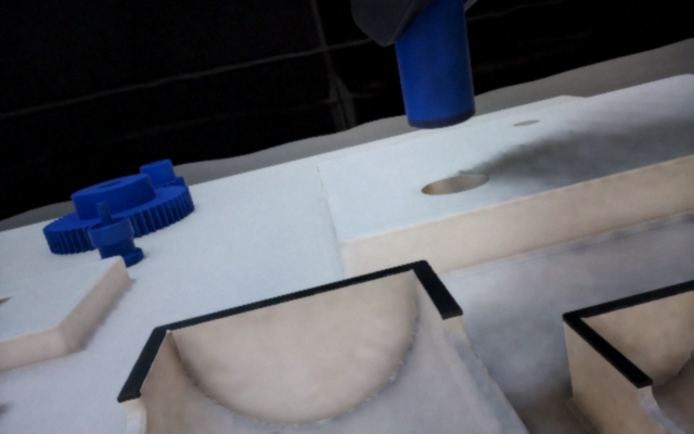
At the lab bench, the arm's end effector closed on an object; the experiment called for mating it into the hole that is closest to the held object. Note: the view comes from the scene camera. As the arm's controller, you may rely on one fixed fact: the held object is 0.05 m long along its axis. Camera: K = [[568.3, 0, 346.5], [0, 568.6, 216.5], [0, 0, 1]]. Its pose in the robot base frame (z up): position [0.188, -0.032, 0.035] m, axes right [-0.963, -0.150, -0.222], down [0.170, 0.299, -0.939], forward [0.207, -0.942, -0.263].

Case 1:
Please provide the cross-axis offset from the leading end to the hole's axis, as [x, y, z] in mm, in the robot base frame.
[-0.3, -2.6, 0.0]

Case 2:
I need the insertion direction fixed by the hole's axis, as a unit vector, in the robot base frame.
[0.00, 0.00, -1.00]

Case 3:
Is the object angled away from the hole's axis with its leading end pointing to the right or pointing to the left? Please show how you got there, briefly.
Leading end at [441, 118]
20 mm back along its center line: [429, 33]
If it were straight, that would be at [426, 33]
The difference has a component of 3.2 px to the right
At about 4.5 px/mm, that's 3.2 / 4.5 = 0.7 mm
Its upper end leans asin(0.7 / 20) = 2° that way, so its leading end points to the left
=> left

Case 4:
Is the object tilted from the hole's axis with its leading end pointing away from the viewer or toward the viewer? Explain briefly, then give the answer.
If it were straight, the object would be seen about 82° from end-on
It's seen about 75° from end-on
Its upper end leans 82 - 75 = 7° toward the viewer, so its leading end points away from the viewer
=> away

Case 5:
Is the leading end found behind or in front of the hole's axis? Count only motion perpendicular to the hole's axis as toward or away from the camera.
in front

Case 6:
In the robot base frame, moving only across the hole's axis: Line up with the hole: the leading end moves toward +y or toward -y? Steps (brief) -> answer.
Move to the right ≈ 0.3 mm, along [-1.00, -0.02, 0.00]
Move away from the viewer ≈ 2.6 mm, along [0.02, -1.00, 0.00]
y: 0.3 × -0.02 + 2.6 × -1.0 = -2.6 mm
=> -y

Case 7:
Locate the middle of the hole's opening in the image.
[454, 184]

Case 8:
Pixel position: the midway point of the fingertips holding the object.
[401, 28]

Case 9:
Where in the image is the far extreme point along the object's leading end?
[440, 110]

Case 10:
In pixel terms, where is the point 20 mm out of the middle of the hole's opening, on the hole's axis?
[440, 104]

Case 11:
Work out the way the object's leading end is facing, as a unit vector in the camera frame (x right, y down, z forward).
[0.20, 0.90, 0.39]

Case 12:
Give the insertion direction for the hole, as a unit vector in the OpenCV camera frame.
[0.22, 0.94, 0.26]

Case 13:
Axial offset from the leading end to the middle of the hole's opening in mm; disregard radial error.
17.0 mm

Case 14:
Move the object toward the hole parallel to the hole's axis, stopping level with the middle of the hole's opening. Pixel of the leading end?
[453, 186]
